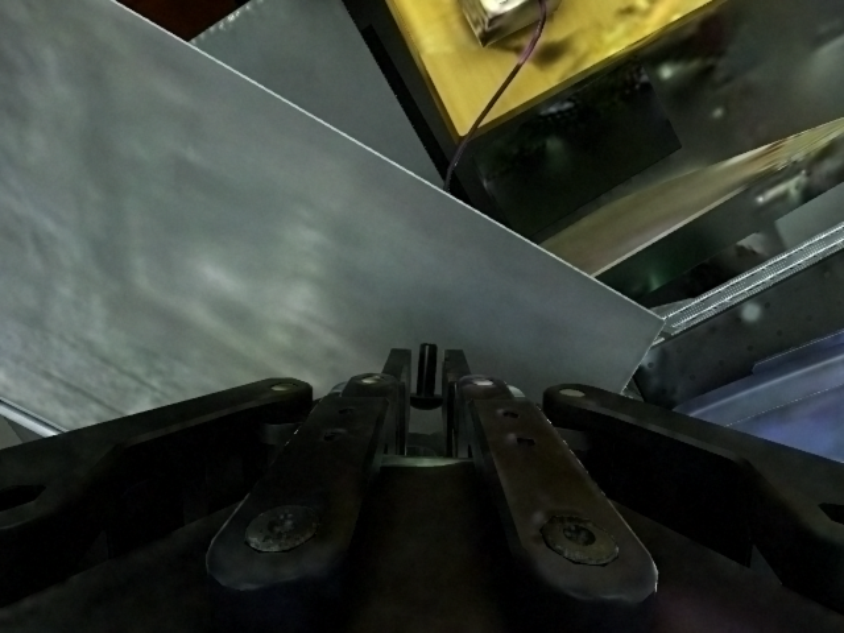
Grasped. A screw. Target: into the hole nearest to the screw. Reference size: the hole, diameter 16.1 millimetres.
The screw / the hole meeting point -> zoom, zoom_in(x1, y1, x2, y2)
zoom_in(320, 310, 510, 500)
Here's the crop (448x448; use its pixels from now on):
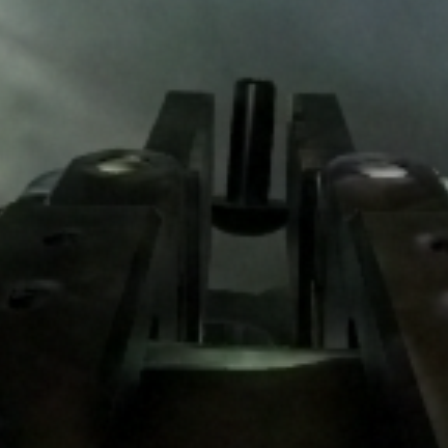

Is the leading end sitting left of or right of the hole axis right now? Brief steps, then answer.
Leading end at (244,233), hole at (219,347)
Gap along the axis ≈ 16.9 mm
Pushed straight in, it lands at (236,348)
Its miss has a component of 16.5 px right
Scale that way ≈ 7.06 px/mm
Offset = 16.5 / 7.06 = 2.3 mm
Answer: Right

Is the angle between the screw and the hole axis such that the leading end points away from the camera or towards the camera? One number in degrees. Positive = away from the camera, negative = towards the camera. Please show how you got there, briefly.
If it were straight, the screw would be seen about 71° from end-on
It's seen about 81° from end-on
Its tail end leans 81 - 71 = 10° away from the camera, so its leading end points towards the camera
Answer: -10

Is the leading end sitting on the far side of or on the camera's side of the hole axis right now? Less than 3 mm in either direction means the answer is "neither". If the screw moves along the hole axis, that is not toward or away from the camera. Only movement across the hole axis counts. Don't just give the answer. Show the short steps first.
Leading end at (244,233), hole at (219,347)
Gap along the axis ≈ 16.9 mm
Pushed straight in, it lands at (236,348)
Its miss has a component of 0.5 px away from the camera
Scale that way ≈ 3.23 px/mm
Offset = 0.5 / 3.23 = 0.2 mm
Answer: neither

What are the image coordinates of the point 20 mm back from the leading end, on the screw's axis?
(254,90)

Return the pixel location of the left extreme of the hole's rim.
(162,342)

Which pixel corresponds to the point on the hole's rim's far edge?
(221,322)

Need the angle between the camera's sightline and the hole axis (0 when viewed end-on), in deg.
64 degrees

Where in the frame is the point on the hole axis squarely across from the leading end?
(227,232)

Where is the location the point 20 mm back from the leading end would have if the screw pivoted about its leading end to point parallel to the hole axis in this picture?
(255,92)
